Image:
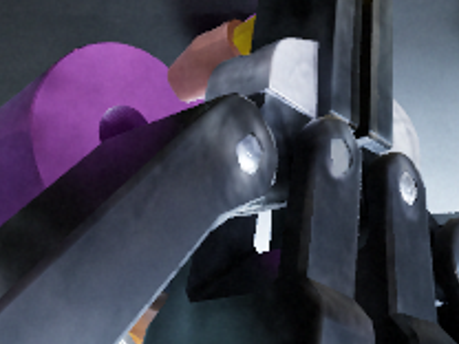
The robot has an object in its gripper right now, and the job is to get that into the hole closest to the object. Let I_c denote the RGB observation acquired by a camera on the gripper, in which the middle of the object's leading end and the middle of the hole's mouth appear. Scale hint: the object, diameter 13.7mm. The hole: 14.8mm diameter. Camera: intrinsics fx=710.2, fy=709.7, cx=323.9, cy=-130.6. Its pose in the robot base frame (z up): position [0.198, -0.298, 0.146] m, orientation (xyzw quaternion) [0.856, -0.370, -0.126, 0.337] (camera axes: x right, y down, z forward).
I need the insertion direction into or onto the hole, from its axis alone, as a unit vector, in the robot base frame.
[-1.00, 0.00, 0.00]

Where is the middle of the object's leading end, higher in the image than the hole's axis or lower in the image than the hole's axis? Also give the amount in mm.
2.8 mm higher

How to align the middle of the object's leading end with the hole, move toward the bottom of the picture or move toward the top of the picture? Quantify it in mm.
2.8 mm down

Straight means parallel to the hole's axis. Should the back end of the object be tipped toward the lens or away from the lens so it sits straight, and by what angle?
Toward the lens, 7.0°

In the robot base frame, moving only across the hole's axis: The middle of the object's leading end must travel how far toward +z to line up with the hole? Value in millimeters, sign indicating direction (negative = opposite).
1.5

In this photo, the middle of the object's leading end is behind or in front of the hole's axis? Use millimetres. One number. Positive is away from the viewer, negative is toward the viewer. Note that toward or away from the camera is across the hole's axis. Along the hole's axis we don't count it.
-0.4

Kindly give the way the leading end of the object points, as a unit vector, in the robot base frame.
[-0.99, 0.10, 0.08]

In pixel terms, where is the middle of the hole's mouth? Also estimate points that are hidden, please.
(126, 134)

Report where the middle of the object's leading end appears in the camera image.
(175, 87)

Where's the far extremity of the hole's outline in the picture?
(146, 120)

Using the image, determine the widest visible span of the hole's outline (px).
62

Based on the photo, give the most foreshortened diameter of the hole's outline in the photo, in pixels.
51

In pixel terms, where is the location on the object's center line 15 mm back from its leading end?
(221, 57)

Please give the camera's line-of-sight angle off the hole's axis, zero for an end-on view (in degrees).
38.4

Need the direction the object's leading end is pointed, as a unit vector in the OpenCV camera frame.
[-0.76, 0.55, 0.36]

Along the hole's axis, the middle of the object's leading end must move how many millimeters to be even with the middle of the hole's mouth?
23.2 mm

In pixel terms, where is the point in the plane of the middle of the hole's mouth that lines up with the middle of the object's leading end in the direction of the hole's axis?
(118, 125)
